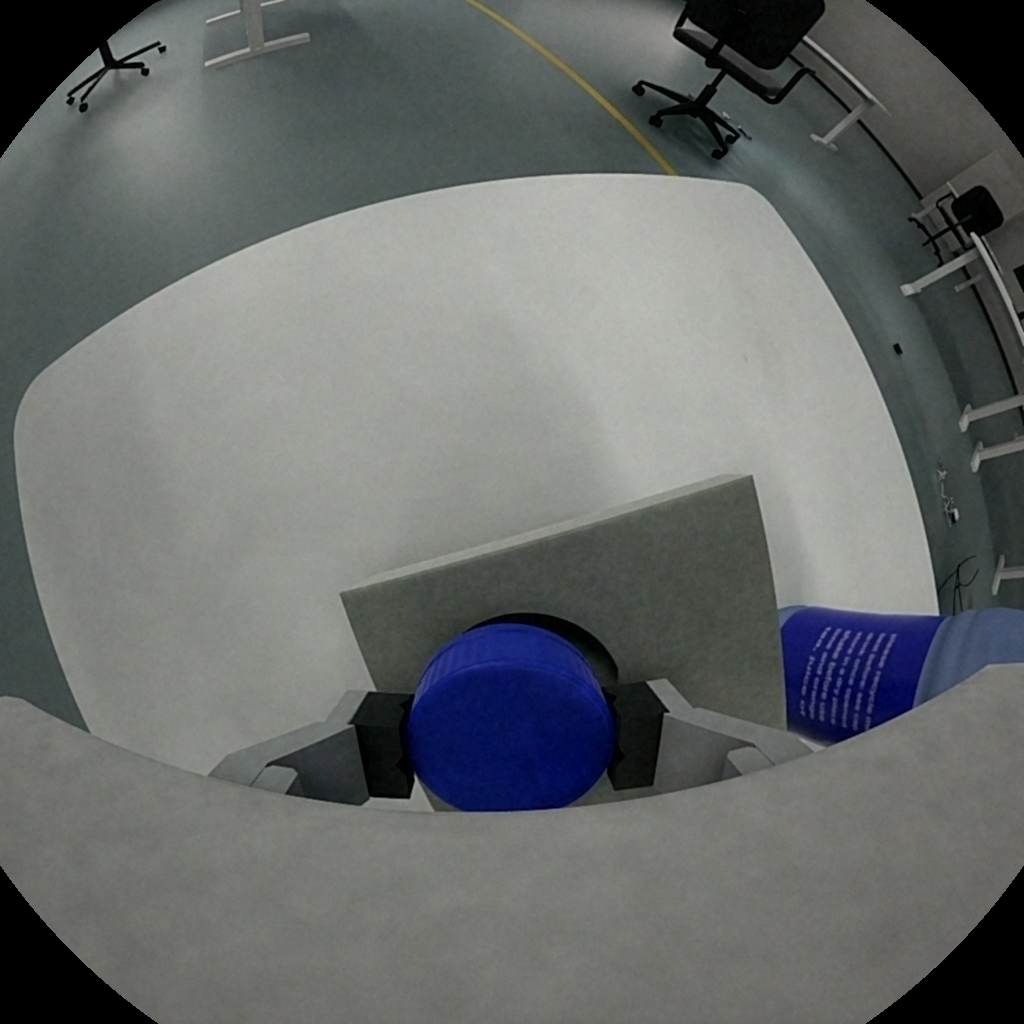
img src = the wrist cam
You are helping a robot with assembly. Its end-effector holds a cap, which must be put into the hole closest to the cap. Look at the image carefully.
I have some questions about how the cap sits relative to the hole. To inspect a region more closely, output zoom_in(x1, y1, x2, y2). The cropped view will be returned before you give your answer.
zoom_in(260, 470, 630, 840)
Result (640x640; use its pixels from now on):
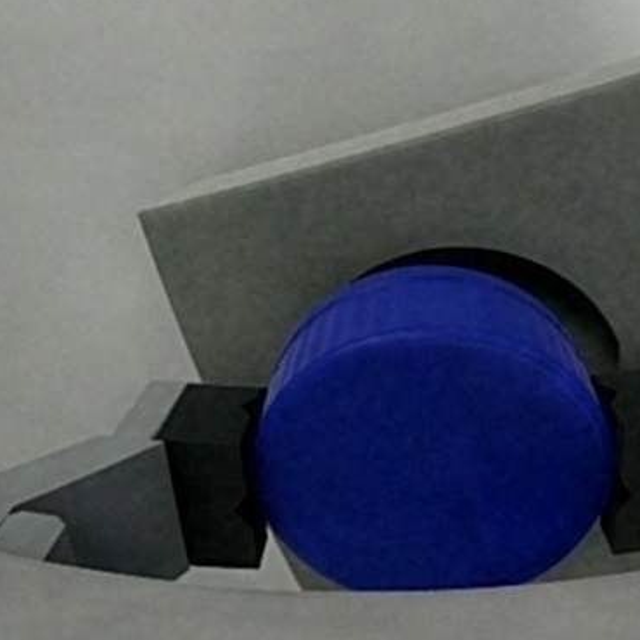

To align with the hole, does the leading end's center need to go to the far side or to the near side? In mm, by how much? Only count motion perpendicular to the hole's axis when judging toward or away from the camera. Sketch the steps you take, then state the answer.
Leading end at (429, 408), hole at (462, 398)
Gap along the axis ≈ 6.2 mm
Pushed straight in, it lands at (435, 385)
Its miss has a component of 7.4 px to the near side
Scale that way ≈ 6.19 px/mm
Offset = 7.4 / 6.19 = 1.2 mm
Answer: 1.2 mm to the far side

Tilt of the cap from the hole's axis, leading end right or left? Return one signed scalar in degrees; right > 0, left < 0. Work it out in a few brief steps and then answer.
Leading end at (429, 408)
10 mm back along its center line: (431, 450)
If it were straight, that would be at (418, 450)
The difference has a component of 12.3 px right
At about 8.6 px/mm, that's 12.3 / 8.6 = 1.4 mm
Its back end leans asin(1.4 / 10) = 8° that way, so its leading end points left
Answer: -8

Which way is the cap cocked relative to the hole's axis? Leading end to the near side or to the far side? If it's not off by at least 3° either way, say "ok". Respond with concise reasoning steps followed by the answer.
Leading end at (429, 408)
10 mm back along its center line: (431, 450)
If it were straight, that would be at (418, 450)
The difference has a component of 2.1 px to the near side
At about 6.79 px/mm, that's 2.1 / 6.79 = 0.3 mm
Its back end leans asin(0.3 / 10) = 2° that way, so its leading end points to the far side
Answer: ok

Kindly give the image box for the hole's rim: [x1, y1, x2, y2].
[304, 246, 628, 522]

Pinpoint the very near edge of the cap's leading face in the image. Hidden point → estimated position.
(457, 265)

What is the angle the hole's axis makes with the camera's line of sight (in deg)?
30

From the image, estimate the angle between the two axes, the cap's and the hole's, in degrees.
8
